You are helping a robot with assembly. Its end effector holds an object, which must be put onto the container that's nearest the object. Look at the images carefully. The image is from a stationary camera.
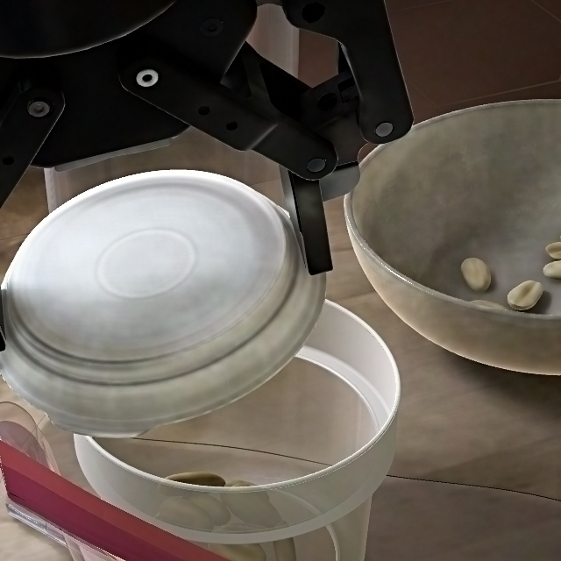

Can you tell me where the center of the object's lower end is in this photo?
x=155, y=304
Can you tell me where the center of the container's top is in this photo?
x=232, y=376
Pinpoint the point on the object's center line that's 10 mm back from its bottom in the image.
x=148, y=278
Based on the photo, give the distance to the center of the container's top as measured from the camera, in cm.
44.9 cm
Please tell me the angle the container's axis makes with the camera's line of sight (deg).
53
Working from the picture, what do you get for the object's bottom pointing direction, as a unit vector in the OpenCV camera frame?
[0.16, 0.72, 0.68]
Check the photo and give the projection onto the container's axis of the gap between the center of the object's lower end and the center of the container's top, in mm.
11.9
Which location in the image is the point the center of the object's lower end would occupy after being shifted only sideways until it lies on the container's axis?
x=232, y=341
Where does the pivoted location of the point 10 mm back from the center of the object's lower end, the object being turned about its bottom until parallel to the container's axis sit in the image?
x=154, y=274
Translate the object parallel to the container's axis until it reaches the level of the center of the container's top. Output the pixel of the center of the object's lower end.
x=157, y=338
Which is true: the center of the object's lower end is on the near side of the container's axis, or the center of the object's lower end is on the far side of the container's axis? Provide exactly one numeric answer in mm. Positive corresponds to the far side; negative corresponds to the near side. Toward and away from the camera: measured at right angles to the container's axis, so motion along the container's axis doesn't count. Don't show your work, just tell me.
19.3
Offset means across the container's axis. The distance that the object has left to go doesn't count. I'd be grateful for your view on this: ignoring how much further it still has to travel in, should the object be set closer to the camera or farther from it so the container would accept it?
closer
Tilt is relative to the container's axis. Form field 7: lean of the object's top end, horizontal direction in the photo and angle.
Left, 10°
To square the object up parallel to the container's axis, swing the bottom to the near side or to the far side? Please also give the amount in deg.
9° to the near side
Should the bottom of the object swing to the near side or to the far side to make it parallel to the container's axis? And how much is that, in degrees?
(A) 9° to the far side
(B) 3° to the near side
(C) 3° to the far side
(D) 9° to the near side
D
